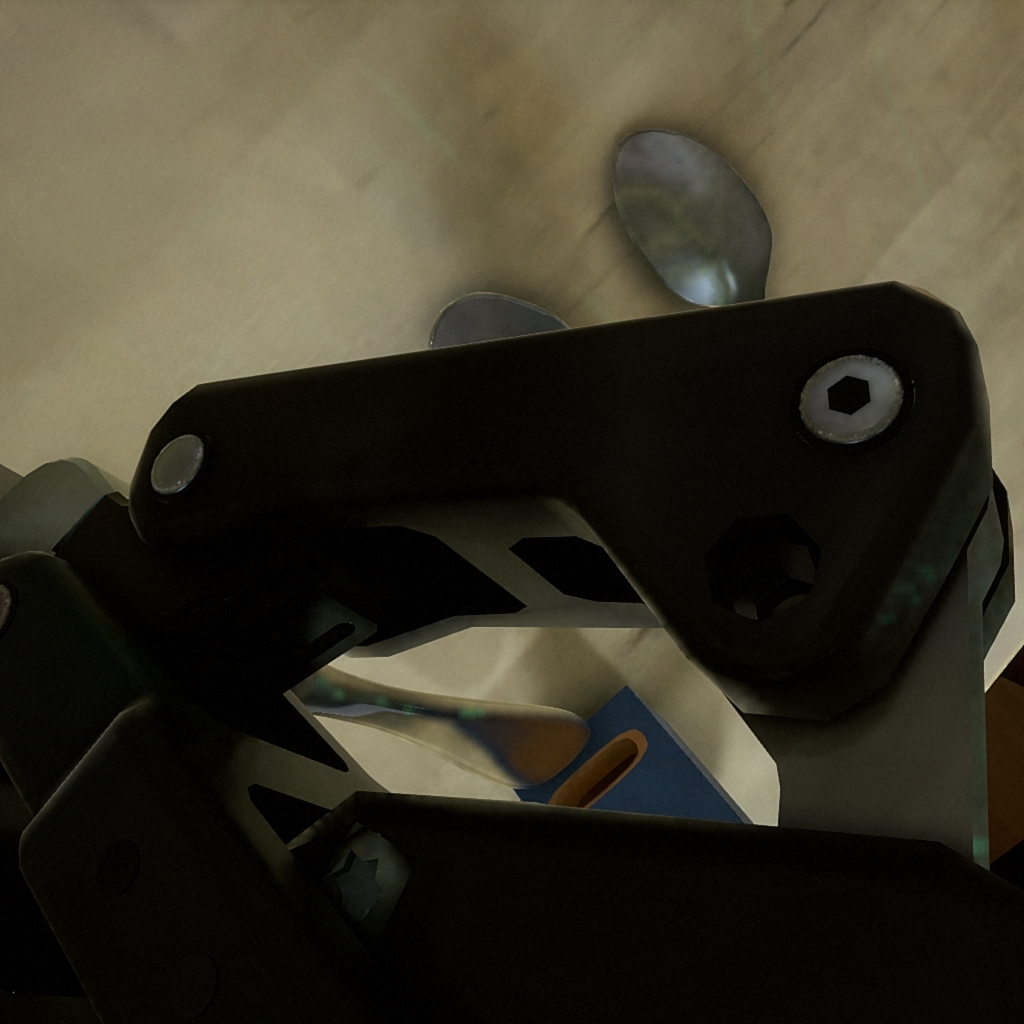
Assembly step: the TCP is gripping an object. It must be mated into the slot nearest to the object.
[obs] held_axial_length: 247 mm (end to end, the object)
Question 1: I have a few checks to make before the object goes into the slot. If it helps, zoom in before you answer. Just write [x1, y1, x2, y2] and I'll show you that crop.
[400, 600, 700, 900]
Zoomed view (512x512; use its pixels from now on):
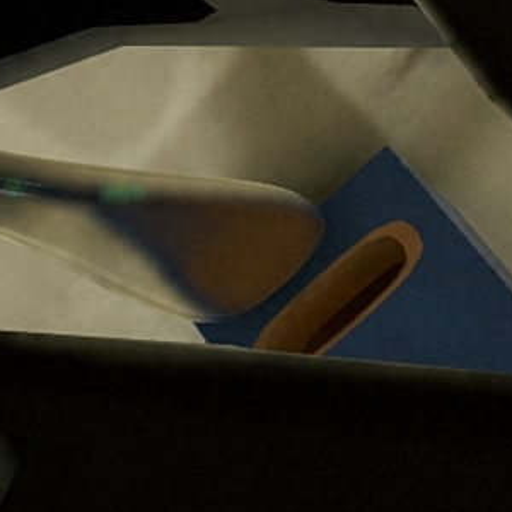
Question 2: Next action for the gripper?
Swing the object's back end 8.0° toward the top of the picture, pivoting on its leading end. Shift the object 6.8 mm to the right and 5.0 mm toward the bottom of the picture. Then slide it straight in.
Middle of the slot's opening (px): (335, 301)
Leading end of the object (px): (283, 266)
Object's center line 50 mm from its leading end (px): (128, 229)
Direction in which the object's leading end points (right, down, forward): [0.42, 0.29, 0.86]
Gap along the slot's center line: 3.0 mm
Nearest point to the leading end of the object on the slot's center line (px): (329, 296)
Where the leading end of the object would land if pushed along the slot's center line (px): (291, 271)
